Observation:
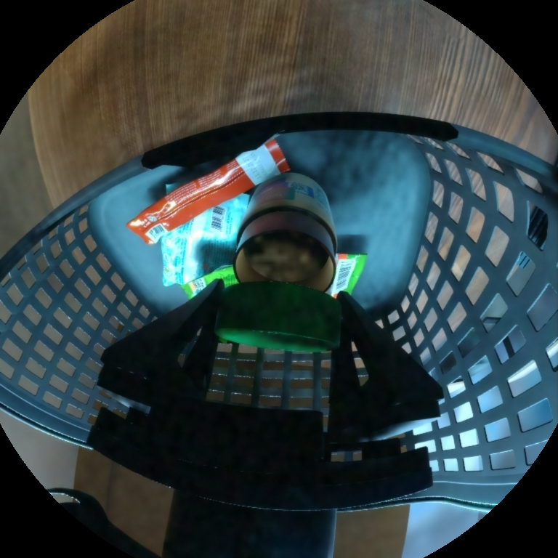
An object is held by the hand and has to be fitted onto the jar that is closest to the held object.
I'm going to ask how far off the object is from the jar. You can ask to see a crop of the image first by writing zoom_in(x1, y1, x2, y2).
zoom_in(220, 200, 400, 380)
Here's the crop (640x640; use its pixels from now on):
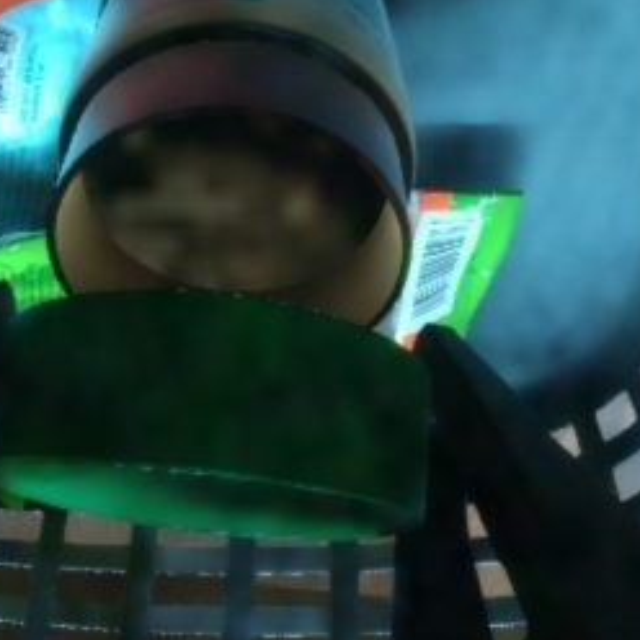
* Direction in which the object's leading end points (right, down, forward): [0.12, -0.90, 0.41]
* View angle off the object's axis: 72.8 deg
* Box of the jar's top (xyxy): [46, 104, 413, 376]

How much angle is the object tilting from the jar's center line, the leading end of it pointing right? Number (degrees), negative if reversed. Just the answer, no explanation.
1.1
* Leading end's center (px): (215, 377)
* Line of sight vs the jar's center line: 44.3 deg
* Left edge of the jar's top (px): (44, 245)

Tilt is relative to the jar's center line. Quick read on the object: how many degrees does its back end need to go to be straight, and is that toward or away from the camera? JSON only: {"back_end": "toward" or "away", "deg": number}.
{"back_end": "toward", "deg": 20.0}

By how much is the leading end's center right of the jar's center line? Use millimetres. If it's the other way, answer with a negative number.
-0.1
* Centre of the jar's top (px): (227, 262)
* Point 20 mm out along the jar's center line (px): (217, 360)
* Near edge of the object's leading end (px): (221, 292)

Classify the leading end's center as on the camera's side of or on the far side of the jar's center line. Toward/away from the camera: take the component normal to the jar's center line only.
Far side

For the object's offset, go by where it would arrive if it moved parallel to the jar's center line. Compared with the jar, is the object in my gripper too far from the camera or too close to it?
It's too far from the camera.
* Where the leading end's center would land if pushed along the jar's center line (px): (222, 300)
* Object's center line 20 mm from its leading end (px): (199, 505)
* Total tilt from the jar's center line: 20.0 deg
